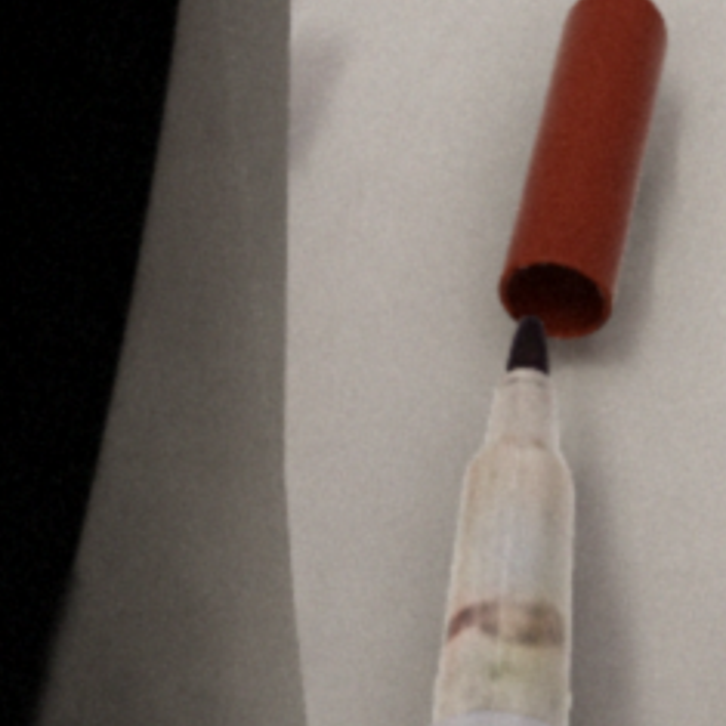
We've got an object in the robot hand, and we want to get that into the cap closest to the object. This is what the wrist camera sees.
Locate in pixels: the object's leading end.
[531, 319]
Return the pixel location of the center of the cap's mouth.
[554, 300]
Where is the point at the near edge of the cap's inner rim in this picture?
[562, 267]
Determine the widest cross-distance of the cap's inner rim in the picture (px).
99 px
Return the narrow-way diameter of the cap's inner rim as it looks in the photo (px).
66 px
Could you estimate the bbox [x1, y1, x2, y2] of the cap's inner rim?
[506, 265, 603, 334]
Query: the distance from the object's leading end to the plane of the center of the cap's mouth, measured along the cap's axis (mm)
12.4 mm
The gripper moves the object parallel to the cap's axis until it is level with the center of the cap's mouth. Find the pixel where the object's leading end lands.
[557, 213]
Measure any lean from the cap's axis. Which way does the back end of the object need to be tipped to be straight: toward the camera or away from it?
The back end needs to be tipped away from the camera.
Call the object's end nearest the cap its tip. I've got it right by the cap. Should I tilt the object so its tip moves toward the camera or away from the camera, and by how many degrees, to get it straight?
Tip toward the camera, 3.6°
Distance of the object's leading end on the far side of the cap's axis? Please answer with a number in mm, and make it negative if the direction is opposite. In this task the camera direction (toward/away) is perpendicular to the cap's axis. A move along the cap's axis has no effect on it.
-11.3
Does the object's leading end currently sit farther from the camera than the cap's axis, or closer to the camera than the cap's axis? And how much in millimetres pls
closer, 11.3 mm
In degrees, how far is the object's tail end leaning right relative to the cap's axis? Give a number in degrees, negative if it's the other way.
+6.8
